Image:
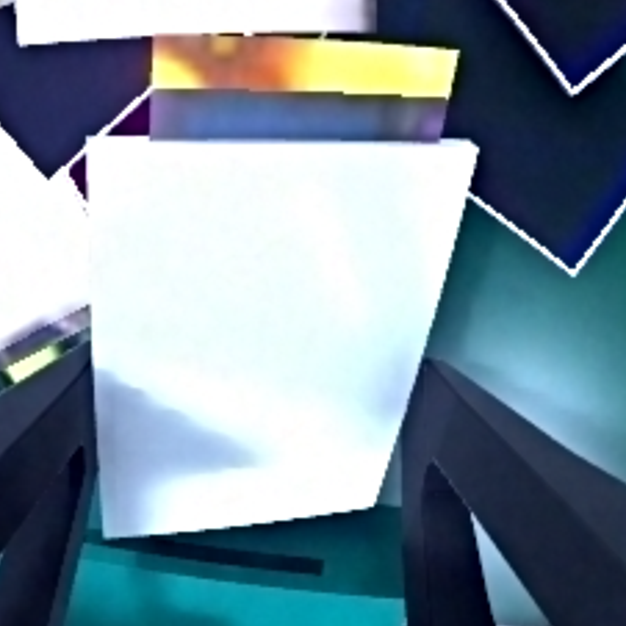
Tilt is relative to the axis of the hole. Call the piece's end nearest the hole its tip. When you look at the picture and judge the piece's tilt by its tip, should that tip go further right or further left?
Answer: The tip should go further right.
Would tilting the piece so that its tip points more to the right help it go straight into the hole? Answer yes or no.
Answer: yes
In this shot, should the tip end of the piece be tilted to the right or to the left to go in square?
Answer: It should be tilted to the right.
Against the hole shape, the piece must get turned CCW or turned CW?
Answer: CW
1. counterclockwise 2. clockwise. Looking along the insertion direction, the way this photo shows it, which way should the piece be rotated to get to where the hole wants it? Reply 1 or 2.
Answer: 2
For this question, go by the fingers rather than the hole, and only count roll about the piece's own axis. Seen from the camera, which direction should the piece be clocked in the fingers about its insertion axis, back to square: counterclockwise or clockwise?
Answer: clockwise
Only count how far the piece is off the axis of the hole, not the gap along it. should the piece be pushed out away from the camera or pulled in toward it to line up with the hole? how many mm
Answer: pushed out away from the camera, 2 mm
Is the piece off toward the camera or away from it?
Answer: toward
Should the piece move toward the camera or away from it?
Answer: away
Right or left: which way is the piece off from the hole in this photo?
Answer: It's off to the right.
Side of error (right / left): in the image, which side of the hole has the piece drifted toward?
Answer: Right
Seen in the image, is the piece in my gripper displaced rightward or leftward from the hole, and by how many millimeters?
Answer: Rightward, 9 mm
